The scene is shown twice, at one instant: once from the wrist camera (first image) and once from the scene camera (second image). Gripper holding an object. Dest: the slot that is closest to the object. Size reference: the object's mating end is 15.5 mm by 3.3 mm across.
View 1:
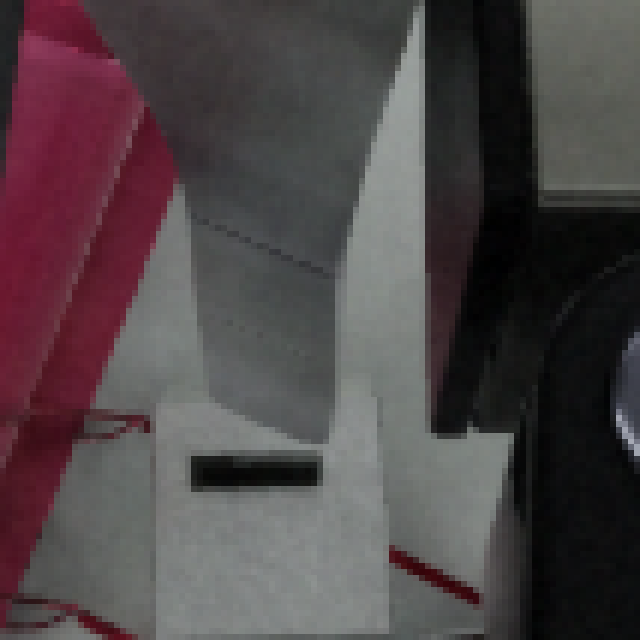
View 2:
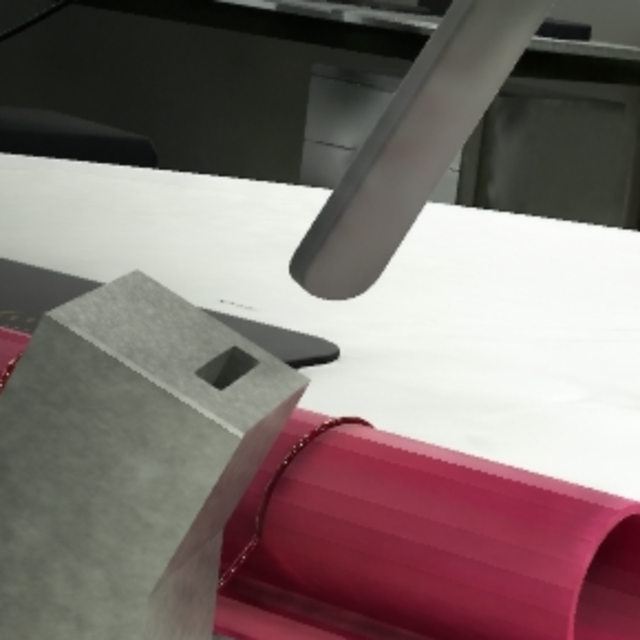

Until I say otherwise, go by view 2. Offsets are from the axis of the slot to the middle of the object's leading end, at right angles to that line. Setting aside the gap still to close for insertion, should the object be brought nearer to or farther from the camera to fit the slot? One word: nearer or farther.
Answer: farther

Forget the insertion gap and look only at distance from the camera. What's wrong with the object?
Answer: Too close to the camera.

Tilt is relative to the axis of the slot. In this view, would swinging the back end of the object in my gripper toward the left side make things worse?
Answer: No

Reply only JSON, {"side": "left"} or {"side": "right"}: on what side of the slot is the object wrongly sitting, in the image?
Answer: {"side": "right"}
